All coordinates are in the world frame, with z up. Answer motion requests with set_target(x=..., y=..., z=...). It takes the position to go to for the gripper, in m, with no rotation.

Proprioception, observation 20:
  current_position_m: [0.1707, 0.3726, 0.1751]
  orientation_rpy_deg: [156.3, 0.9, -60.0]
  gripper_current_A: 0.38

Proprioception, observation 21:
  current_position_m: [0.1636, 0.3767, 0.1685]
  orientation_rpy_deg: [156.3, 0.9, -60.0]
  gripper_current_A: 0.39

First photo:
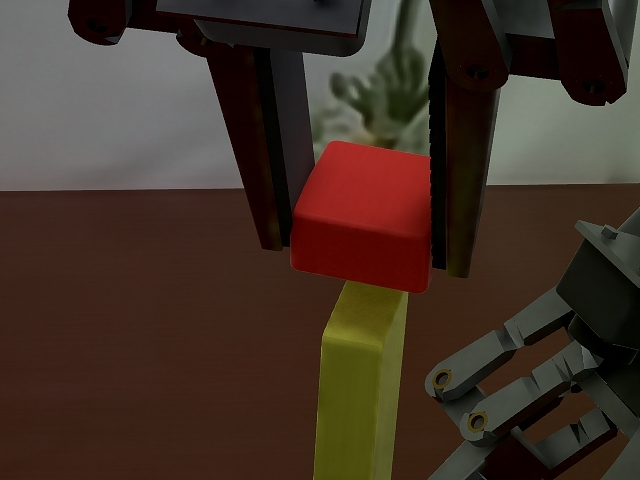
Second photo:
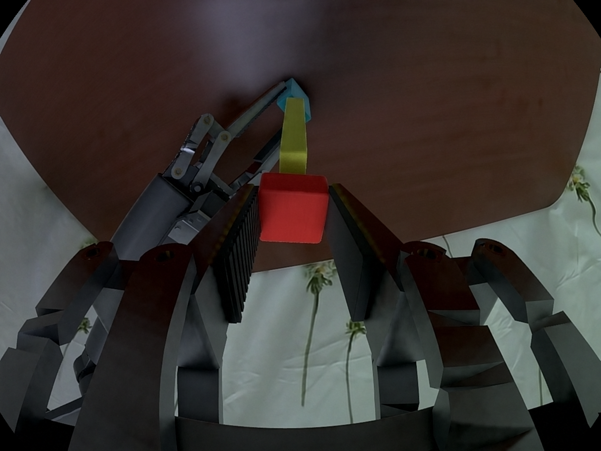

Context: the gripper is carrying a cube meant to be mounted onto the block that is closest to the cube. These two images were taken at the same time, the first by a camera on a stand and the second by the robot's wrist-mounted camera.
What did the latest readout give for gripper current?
0.39 A

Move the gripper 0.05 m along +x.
set_target(x=0.2136, y=0.3767, z=0.1685)

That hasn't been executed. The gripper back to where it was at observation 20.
set_target(x=0.1707, y=0.3726, z=0.1751)

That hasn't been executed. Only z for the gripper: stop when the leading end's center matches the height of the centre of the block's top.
set_target(x=0.1636, y=0.3767, z=0.1559)
